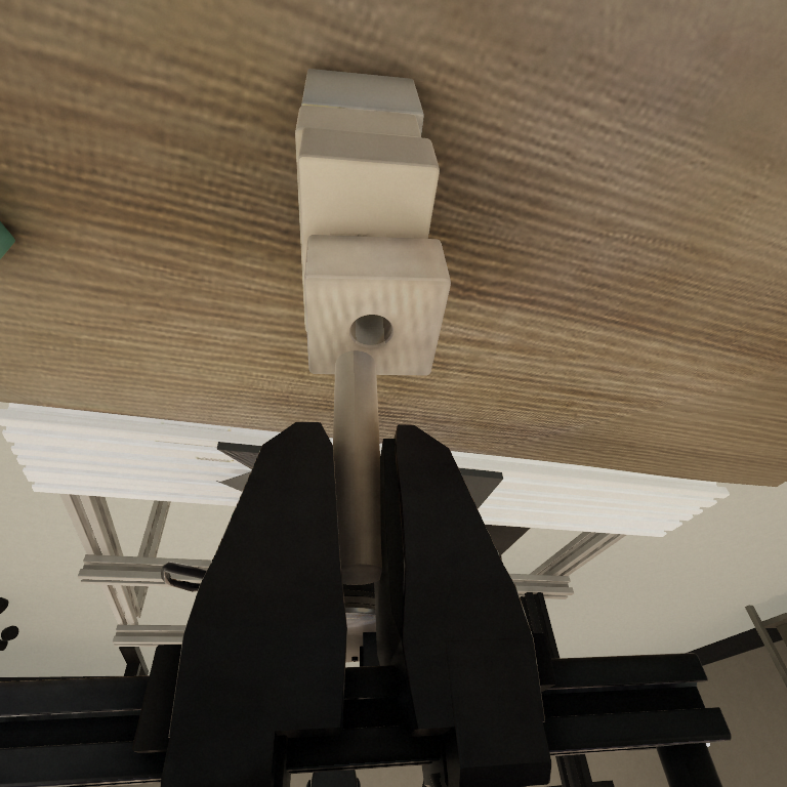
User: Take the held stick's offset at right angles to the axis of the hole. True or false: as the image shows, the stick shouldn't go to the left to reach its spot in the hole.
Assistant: True

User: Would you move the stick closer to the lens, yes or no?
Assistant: Yes

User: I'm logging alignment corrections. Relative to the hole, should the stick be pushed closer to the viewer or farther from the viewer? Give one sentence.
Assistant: It should be pushed closer to the viewer.

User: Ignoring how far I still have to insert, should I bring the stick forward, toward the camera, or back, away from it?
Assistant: I should bring it forward.
